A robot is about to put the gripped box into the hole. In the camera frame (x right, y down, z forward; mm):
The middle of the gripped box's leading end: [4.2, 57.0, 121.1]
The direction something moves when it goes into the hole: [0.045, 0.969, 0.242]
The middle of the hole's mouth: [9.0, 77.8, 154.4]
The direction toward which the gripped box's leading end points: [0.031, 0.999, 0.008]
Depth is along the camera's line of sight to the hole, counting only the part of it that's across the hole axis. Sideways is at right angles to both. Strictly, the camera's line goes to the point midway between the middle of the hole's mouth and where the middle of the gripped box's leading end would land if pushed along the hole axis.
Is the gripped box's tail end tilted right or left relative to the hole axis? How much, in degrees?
right, 0.5 deg

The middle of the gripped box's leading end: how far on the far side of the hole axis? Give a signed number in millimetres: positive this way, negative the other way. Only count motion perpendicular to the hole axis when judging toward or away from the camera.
-27.3

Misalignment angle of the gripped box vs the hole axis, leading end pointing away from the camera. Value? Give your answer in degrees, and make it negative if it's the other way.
-13.6

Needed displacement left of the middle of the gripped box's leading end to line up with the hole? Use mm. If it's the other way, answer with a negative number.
-3.0
